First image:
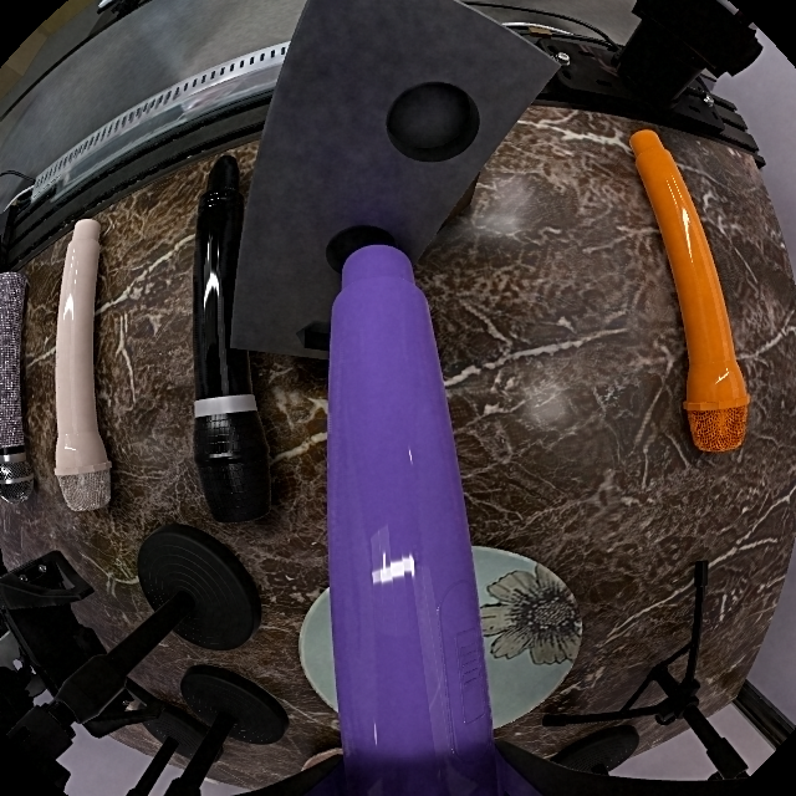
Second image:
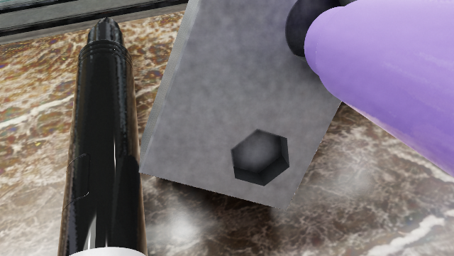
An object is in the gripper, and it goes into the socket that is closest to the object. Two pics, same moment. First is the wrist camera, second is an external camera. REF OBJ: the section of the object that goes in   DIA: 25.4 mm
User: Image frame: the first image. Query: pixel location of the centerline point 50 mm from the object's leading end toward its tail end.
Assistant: (386, 388)

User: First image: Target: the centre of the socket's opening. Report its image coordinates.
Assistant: (362, 253)

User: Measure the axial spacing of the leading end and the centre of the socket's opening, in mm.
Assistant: 4.0 mm

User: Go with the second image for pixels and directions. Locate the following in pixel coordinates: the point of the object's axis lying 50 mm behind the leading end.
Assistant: (422, 71)

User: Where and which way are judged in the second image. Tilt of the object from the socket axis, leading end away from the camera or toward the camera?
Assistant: Away

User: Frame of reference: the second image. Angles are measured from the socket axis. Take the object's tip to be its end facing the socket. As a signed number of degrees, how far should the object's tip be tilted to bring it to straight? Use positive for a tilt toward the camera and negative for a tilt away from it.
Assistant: +2.8°

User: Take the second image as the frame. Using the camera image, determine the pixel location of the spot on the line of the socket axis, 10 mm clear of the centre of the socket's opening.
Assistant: (332, 32)

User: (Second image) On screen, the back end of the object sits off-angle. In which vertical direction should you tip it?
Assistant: Down

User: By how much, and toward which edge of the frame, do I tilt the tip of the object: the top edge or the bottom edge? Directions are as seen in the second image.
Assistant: 3.2° toward the top edge

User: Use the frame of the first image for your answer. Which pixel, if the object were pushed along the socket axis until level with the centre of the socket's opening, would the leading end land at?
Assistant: (376, 263)

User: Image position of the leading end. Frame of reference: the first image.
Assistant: (377, 270)

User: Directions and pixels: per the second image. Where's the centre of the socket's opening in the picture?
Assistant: (320, 27)

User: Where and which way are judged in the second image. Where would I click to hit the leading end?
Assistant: (337, 43)

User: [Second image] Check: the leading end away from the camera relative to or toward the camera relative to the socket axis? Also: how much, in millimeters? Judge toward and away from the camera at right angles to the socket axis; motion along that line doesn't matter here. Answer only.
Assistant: Away, 6.9 mm

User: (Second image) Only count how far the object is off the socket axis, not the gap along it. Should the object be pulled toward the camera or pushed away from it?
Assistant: pulled

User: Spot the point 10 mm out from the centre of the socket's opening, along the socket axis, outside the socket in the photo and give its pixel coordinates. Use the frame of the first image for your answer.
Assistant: (363, 272)

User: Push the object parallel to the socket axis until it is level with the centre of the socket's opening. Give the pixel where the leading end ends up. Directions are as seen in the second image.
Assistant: (333, 41)

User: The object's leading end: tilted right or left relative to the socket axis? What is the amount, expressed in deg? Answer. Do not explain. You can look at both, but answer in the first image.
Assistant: Right, 1.1 degrees
